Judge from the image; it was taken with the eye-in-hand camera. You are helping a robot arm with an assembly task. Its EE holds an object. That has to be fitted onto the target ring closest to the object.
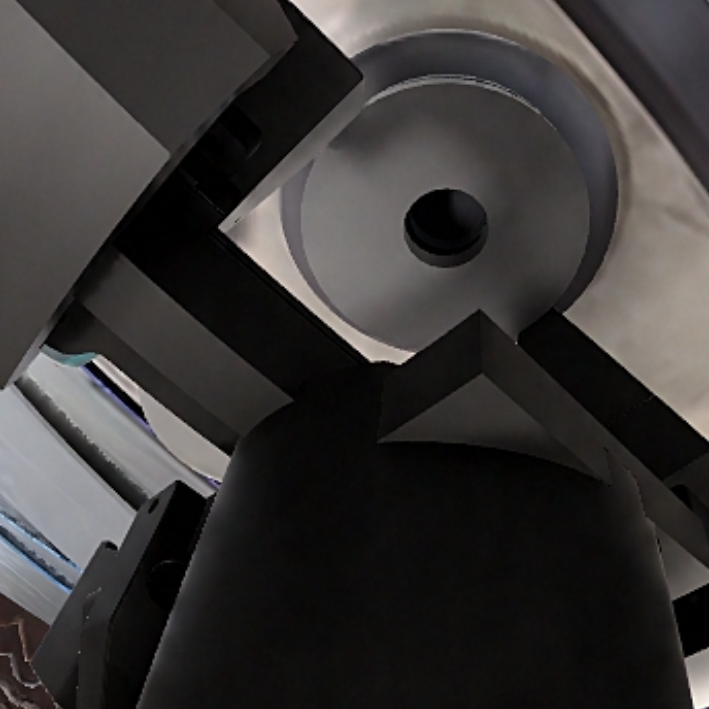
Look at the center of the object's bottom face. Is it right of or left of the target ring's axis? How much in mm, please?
0.5 mm left
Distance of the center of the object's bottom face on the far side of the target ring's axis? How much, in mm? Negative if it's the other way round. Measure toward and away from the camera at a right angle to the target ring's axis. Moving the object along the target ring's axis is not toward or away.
-0.4
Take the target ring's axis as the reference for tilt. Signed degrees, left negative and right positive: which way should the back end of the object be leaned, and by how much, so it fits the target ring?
-3°
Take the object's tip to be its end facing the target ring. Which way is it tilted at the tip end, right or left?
left
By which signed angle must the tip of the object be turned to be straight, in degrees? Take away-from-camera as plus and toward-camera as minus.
+4°
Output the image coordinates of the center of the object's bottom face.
[445, 218]
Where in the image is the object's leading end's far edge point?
[440, 337]
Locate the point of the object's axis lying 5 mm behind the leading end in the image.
[446, 225]
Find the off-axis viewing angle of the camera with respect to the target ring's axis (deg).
17
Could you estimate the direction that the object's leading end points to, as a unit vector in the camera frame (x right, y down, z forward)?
[0.02, -0.40, 0.92]
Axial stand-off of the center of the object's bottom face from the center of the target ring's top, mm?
6.7 mm
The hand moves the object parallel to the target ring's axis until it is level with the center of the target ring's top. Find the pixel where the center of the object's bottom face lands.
[445, 210]
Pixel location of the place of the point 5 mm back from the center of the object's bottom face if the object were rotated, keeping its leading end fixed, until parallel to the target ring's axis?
[445, 224]
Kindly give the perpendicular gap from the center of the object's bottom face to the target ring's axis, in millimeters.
0.7
